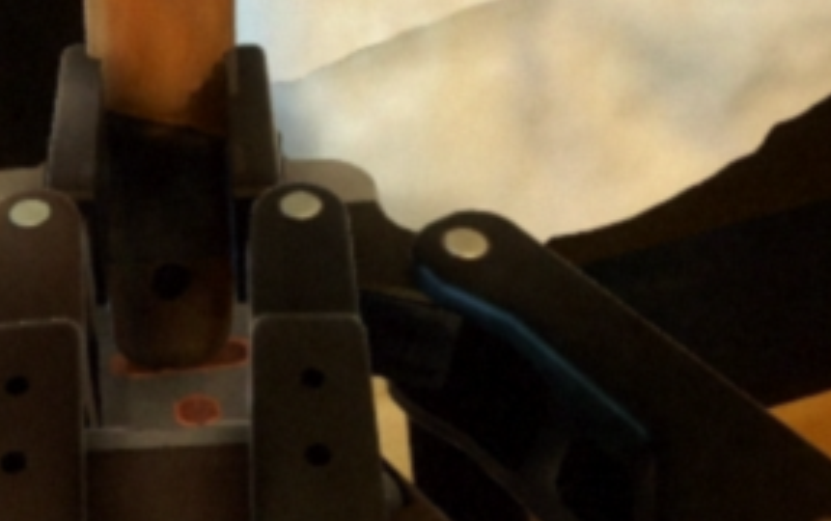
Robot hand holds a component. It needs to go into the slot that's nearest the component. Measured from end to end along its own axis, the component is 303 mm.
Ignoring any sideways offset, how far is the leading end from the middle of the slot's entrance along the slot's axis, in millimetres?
1.4 mm
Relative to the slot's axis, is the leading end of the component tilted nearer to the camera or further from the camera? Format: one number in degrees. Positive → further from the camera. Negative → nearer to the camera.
-1
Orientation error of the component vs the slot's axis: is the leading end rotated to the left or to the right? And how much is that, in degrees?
0 degrees
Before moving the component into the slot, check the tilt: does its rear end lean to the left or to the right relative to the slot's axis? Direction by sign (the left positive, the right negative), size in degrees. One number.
0
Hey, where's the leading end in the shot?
(172, 358)
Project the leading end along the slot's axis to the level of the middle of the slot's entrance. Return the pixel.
(173, 363)
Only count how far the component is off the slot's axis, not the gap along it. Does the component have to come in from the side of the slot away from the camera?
No
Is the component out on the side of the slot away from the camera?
No
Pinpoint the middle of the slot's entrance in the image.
(186, 355)
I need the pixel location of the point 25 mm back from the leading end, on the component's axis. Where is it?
(168, 249)
